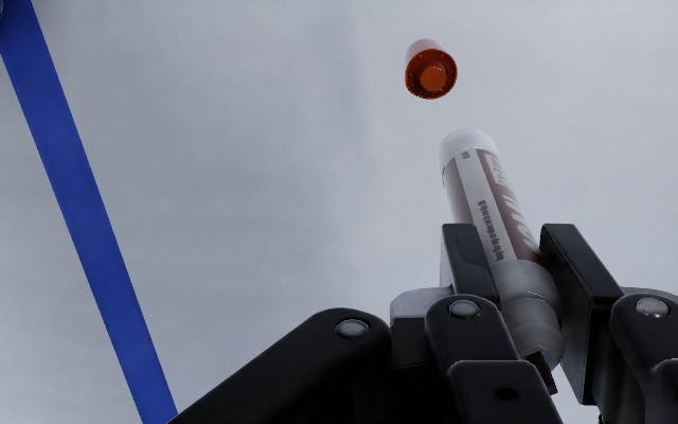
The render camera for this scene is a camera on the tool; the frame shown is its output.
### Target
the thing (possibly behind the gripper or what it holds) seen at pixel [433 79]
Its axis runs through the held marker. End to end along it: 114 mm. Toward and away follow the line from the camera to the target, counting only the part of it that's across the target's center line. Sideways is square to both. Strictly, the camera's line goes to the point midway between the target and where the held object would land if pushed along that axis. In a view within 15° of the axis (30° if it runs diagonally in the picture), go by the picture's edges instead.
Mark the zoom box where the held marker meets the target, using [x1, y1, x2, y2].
[370, 40, 560, 230]
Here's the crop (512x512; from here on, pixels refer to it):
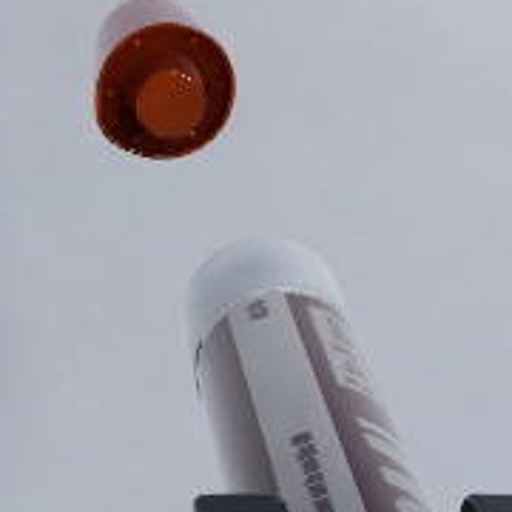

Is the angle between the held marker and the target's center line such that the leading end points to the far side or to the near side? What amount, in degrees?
1° to the far side

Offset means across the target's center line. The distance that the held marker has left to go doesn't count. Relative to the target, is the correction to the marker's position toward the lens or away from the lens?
Toward the lens

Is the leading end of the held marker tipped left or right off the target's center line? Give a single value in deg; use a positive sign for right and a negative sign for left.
1

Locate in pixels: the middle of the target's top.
x=170, y=104

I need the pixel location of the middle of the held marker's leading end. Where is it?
x=259, y=310

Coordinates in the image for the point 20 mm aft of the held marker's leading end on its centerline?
x=283, y=380

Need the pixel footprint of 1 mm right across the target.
7.9

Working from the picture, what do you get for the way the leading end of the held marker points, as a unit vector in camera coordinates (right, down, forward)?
[0.02, -0.43, 0.90]

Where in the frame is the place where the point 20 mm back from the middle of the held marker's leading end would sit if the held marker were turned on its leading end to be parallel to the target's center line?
x=289, y=382

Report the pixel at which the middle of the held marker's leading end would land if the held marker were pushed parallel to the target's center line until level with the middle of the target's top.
x=209, y=188

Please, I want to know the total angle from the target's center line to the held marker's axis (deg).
2
